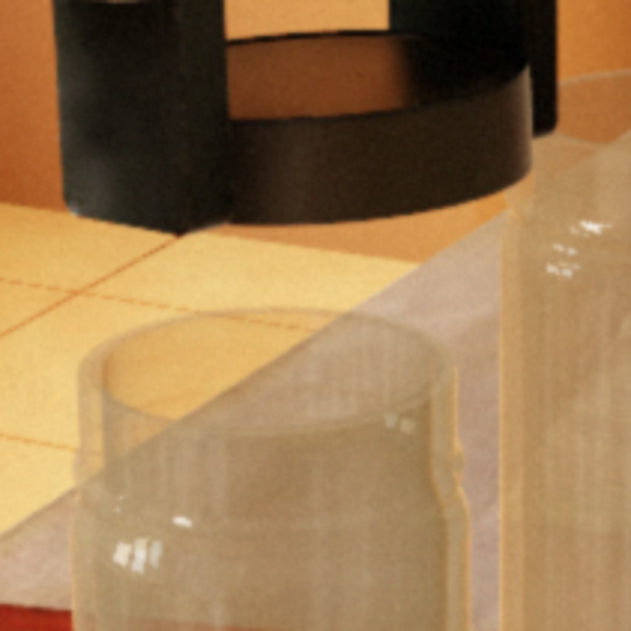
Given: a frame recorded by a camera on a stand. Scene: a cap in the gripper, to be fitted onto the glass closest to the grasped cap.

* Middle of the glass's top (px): (265, 367)
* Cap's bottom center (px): (316, 174)
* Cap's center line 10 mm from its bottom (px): (311, 90)
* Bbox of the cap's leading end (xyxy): [101, 127, 533, 227]
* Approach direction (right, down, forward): [0.05, 0.93, 0.36]
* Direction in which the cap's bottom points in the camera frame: [0.08, 0.95, 0.29]
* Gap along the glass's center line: 21.4 mm
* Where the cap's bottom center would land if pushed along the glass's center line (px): (319, 346)
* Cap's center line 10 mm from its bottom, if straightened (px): (314, 92)
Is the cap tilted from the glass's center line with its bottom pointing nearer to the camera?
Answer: Yes
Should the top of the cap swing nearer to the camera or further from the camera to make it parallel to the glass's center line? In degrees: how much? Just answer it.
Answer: 4.1 deg nearer
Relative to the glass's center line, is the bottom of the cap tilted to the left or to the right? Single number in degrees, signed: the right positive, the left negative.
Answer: 1.9
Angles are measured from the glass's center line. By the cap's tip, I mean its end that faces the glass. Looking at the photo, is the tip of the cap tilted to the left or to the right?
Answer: To the right.
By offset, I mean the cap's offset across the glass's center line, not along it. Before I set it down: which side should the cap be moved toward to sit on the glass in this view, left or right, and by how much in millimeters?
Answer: Left, 6.3 millimeters
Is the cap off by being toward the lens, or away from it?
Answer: Away from the lens, 6.8 mm.
